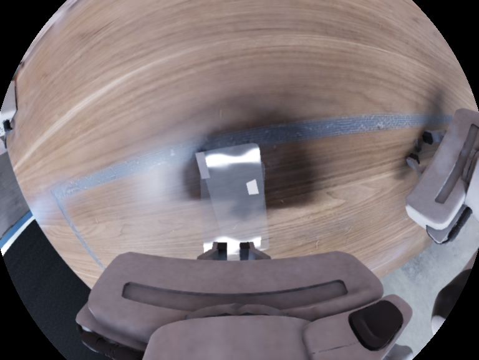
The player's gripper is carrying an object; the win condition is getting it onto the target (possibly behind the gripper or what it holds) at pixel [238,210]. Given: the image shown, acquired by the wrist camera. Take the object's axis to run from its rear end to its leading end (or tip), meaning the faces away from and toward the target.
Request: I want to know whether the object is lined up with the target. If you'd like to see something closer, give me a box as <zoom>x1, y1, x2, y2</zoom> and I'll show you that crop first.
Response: <zoom>120, 90, 370, 340</zoom>
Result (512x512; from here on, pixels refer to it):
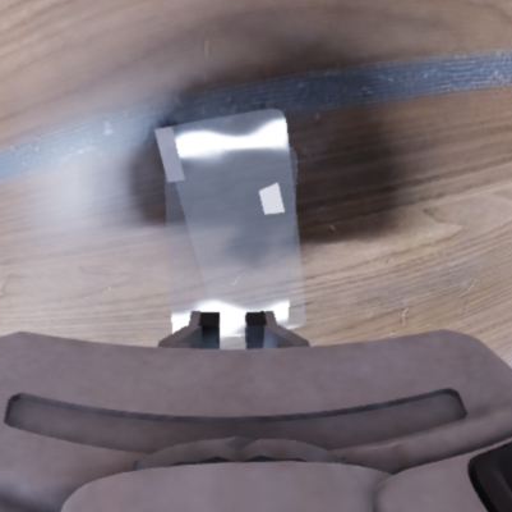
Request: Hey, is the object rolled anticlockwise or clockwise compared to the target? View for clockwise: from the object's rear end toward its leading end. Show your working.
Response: Across its leading end, its midline runs from (170, 296) to (289, 297)
Matched to the target, that would run from (172, 306) to (288, 287)
So it's rolled about 11° clockwise
Final answer: Clockwise
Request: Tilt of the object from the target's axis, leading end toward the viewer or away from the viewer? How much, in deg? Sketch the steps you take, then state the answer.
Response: Leading end at (229, 298)
30 mm back along its center line: (230, 331)
If it were straight, that would be at (229, 344)
The difference has a component of 11.1 px toward the viewer
At about 1.44 px/mm, that's 11.1 / 1.44 = 7.7 mm
Its rear end leans asin(7.7 / 30) = 15° that way, so its leading end points away from the viewer
Final answer: Away, 15 degrees
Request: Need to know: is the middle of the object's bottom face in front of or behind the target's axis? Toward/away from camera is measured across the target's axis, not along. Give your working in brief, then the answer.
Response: Leading end at (229, 298), target at (244, 247)
Gap along the axis ≈ 33.6 mm
Pushed straight on, it lands at (229, 257)
Its miss has a component of 9.9 px away from the viewer
Scale that way ≈ 1.4 px/mm
Offset = 9.9 / 1.4 = 7.1 mm
Final answer: Behind
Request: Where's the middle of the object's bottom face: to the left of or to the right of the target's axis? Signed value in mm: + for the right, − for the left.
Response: -8.2
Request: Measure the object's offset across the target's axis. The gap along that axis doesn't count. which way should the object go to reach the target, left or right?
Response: right
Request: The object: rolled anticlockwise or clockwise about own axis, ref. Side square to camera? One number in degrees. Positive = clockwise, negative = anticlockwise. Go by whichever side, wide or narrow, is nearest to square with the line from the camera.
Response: 1
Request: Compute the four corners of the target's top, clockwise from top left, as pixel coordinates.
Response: (153, 128), (284, 105), (307, 326), (216, 339)
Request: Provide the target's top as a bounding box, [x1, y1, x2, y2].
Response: [153, 105, 307, 339]
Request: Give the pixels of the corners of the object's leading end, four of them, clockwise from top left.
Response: (164, 143), (297, 145), (279, 402), (180, 401)
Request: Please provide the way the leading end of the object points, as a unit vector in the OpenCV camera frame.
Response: [-0.04, -0.18, 0.98]
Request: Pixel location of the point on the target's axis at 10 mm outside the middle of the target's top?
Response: (244, 258)
